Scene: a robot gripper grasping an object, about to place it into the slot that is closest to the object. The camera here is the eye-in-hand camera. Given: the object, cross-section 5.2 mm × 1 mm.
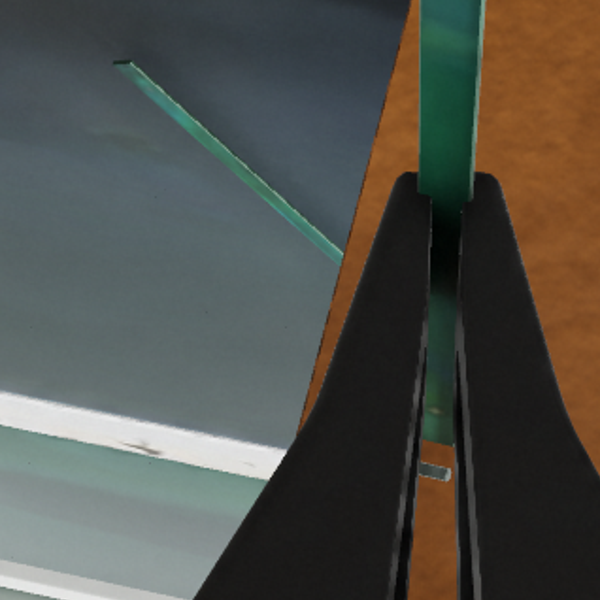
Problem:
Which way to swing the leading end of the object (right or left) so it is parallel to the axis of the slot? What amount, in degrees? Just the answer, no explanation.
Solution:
6 degrees left
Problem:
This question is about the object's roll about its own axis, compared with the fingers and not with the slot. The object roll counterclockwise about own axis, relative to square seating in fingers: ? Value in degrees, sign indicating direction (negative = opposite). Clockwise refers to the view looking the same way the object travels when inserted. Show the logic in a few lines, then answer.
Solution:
Across its leading end, its midline runs from (416, 434) to (455, 443)
Square in the fingers, that would run from (415, 438) to (456, 439)
So it's rolled about 13° clockwise
=> -13
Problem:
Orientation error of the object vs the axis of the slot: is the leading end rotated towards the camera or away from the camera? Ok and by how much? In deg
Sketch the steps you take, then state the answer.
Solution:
Leading end at (436, 439)
50 mm back along its center line: (443, 232)
If it were straight, that would be at (479, 298)
The difference has a component of 55.0 px away from the camera
At about 9.56 px/mm, that's 55.0 / 9.56 = 5.8 mm
Its back end leans asin(5.8 / 50) = 7° that way, so its leading end points towards the camera
=> 7 degrees towards
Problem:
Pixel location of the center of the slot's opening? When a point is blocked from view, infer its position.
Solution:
(427, 470)
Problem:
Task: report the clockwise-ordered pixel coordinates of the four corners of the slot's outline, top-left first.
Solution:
(408, 459), (449, 469), (446, 480), (405, 471)
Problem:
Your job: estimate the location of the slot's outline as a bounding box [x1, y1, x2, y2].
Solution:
[405, 459, 449, 480]
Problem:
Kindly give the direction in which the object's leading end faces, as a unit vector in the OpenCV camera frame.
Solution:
[-0.01, 0.47, 0.88]
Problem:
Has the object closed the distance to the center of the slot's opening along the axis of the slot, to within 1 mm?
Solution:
No
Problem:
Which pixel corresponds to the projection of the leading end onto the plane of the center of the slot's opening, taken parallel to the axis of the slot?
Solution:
(426, 470)
